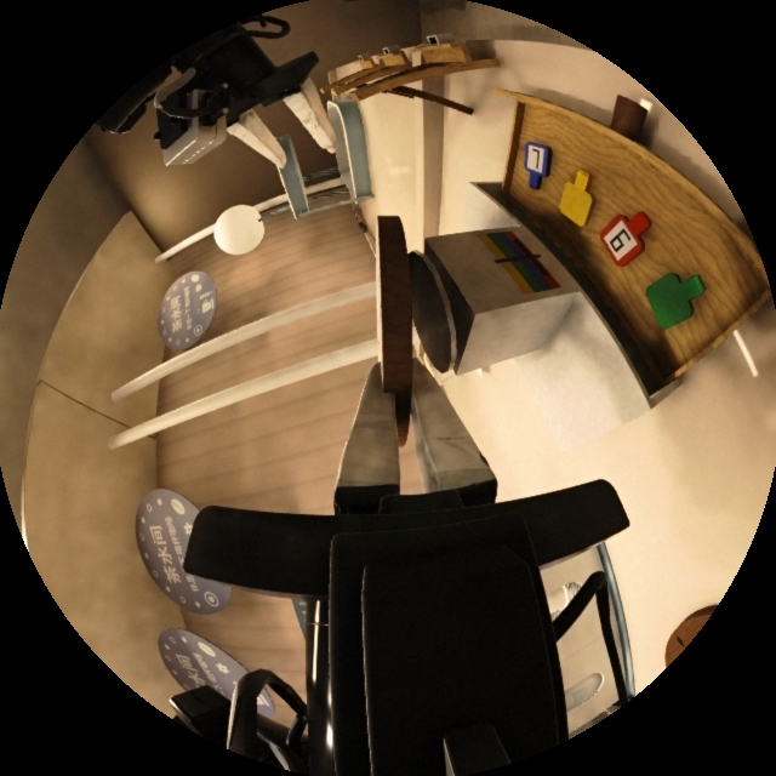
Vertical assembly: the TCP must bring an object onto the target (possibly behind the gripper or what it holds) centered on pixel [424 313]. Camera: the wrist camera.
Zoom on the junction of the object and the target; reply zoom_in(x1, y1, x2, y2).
zoom_in(250, 150, 620, 520)
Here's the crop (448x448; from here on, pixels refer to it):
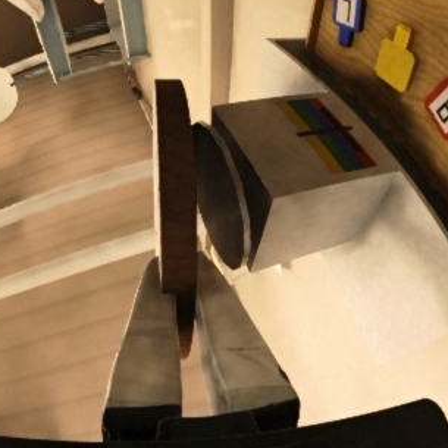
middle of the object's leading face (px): [178, 219]
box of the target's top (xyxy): [186, 122, 243, 270]
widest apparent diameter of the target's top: 153 px
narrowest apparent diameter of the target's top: 41 px
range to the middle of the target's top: 16.7 cm
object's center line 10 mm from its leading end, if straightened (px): [159, 224]
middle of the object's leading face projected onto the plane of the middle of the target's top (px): [214, 209]
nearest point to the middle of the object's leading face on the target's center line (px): [175, 206]
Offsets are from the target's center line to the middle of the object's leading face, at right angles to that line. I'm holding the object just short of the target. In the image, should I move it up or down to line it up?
up
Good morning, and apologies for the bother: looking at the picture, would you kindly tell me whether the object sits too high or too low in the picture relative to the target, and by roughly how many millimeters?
Too low, by 6.3 mm
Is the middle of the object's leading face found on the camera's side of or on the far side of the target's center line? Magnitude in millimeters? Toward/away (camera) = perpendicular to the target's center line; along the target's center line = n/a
Can't tell exactly from this view: probably between 9.0 mm to the camera's side and 3.0 mm to the far side. A closer look or another angle would help.
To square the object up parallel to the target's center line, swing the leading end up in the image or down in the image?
up
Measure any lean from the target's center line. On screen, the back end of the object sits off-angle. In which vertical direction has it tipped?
Up
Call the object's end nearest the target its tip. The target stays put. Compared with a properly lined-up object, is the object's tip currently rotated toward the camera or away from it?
The tip is rotated 3.8° toward the camera.
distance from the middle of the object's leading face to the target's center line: 6.4 mm
